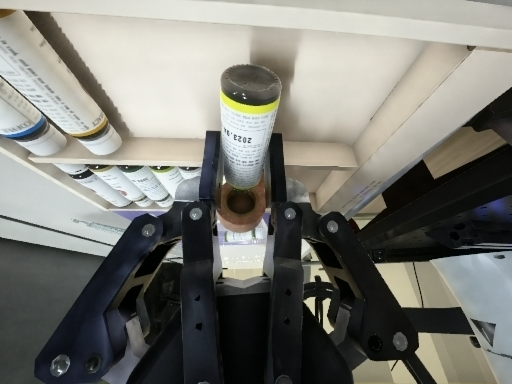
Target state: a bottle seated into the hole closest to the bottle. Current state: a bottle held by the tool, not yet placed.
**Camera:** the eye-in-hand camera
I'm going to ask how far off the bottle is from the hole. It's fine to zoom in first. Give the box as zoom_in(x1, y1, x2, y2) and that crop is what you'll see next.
zoom_in(140, 50, 370, 280)
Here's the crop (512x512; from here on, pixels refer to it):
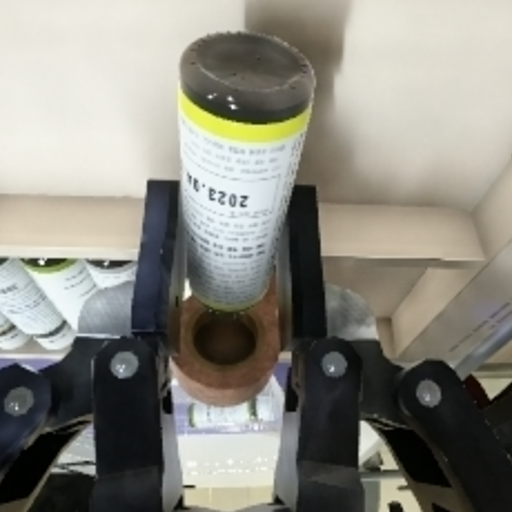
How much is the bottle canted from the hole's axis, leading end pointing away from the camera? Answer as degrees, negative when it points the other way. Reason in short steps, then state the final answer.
If it were straight, the bottle would be seen about 31° from end-on
It's seen about 34° from end-on
Its back end leans 34 - 31 = 3° away from the camera, so its leading end points towards the camera
Final answer: -3
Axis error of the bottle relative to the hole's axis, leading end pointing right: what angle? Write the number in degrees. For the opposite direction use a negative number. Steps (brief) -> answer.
Leading end at (226, 298)
50 mm back along its center line: (239, 162)
If it were straight, that would be at (234, 172)
The difference has a component of 4.1 px right
At about 4.9 px/mm, that's 4.1 / 4.9 = 0.8 mm
Its back end leans asin(0.8 / 50) = 1° that way, so its leading end points left
Final answer: -1
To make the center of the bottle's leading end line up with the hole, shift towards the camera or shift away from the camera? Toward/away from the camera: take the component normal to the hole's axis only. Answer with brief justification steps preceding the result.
Leading end at (226, 298), hole at (225, 334)
Gap along the axis ≈ 34.0 mm
Pushed straight in, it lands at (223, 342)
Its miss has a component of 8.7 px towards the camera
Scale that way ≈ 2.32 px/mm
Offset = 8.7 / 2.32 = 3.8 mm
Final answer: Away
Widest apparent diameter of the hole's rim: 67 px
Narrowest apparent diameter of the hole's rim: 60 px
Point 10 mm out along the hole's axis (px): (226, 322)
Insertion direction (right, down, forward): [-0.10, 0.47, 0.88]
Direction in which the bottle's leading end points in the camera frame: [-0.12, 0.52, 0.84]
